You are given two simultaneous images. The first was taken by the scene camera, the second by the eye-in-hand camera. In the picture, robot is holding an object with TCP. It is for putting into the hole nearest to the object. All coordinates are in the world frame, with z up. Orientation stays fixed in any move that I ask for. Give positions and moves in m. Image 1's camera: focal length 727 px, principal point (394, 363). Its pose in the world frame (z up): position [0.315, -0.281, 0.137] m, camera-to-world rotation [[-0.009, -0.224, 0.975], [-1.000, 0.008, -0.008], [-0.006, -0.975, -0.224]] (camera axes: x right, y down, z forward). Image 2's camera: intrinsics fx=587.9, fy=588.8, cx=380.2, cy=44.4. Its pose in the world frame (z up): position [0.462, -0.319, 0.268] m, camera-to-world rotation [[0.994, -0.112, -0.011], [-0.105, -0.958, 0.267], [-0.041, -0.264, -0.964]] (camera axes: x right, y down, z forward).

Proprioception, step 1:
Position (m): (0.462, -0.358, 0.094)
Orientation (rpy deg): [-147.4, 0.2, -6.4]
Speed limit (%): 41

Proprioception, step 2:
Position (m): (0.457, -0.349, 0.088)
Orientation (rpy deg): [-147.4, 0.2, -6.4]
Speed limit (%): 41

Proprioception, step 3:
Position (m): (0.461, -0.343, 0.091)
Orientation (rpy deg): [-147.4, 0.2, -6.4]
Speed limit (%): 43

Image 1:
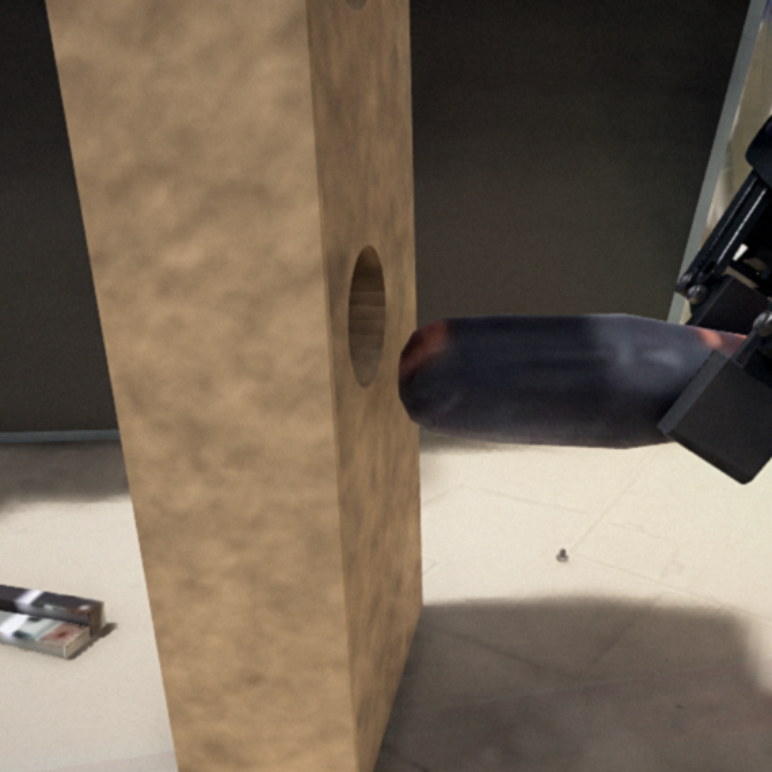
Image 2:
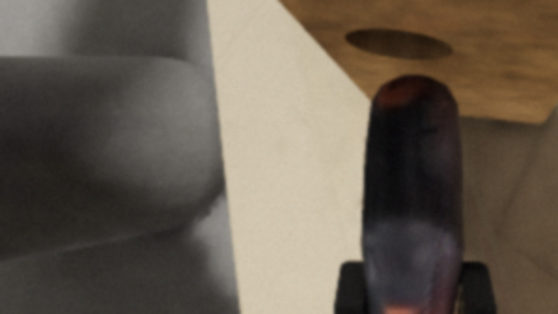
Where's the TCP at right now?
(0.461, -0.343, 0.091)
